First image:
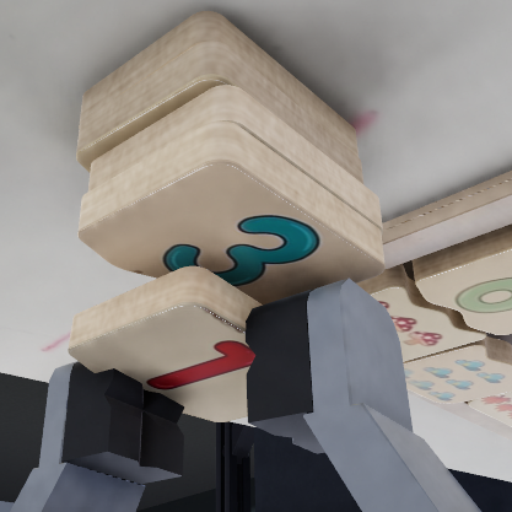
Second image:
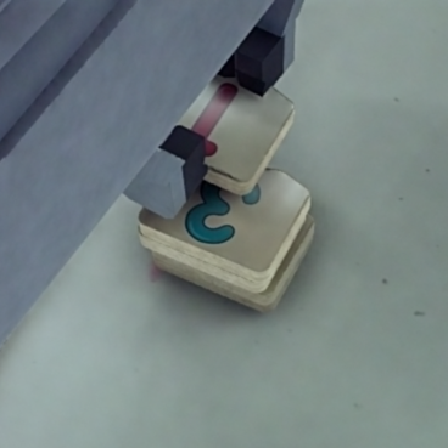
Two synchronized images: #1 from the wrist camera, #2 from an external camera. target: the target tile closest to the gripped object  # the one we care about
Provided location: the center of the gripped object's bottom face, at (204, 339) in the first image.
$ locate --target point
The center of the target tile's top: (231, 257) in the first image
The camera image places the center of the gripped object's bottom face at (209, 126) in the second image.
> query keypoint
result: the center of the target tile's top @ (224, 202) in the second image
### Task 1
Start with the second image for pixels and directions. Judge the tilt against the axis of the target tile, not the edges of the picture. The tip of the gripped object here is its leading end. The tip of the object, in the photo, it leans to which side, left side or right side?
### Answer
left
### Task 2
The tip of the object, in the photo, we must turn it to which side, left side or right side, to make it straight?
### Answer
right
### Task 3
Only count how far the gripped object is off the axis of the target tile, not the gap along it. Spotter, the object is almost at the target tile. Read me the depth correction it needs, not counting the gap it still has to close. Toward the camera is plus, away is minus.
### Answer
+20.3 mm
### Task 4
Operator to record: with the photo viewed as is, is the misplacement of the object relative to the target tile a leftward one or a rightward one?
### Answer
Leftward
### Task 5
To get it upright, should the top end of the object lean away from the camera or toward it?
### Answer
away
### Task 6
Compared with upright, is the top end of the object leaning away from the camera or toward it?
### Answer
toward
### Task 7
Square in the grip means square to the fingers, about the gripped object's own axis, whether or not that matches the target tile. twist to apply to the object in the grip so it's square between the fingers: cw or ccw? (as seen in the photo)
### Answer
cw
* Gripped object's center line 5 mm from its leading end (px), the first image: (203, 368)
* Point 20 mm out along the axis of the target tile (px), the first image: (232, 402)
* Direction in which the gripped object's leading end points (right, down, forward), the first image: [0.07, -0.83, 0.55]
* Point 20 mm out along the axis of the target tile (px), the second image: (220, 152)
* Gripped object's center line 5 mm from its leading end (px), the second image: (209, 115)
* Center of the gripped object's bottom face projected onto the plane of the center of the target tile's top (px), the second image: (210, 135)
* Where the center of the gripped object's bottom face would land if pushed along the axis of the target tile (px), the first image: (204, 318)
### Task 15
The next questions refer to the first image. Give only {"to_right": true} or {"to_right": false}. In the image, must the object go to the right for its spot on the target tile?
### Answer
{"to_right": true}
